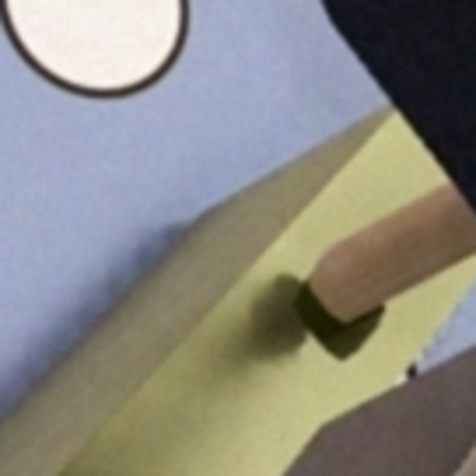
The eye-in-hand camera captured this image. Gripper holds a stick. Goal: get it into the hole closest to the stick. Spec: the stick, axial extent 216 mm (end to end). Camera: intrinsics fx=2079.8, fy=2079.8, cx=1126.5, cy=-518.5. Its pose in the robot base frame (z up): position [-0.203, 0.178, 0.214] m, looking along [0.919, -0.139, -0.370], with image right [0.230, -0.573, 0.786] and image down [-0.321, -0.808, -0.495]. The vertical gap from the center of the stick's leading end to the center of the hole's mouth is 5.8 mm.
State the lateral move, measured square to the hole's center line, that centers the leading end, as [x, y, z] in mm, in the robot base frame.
[3.6, -3.2, 0.0]
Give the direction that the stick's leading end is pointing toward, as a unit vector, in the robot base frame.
[-0.06, 0.02, -1.00]
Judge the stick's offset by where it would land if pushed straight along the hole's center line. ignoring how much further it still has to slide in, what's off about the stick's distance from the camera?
it's too close
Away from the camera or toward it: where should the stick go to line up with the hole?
Away from it
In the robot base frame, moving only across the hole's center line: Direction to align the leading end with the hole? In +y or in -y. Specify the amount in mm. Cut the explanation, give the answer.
-y, 3.2 mm
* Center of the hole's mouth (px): (340, 305)
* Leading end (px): (337, 284)
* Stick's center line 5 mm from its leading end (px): (375, 264)
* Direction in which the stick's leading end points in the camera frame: [-0.81, 0.49, 0.31]
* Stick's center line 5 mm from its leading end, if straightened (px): (372, 265)
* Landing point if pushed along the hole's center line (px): (296, 306)
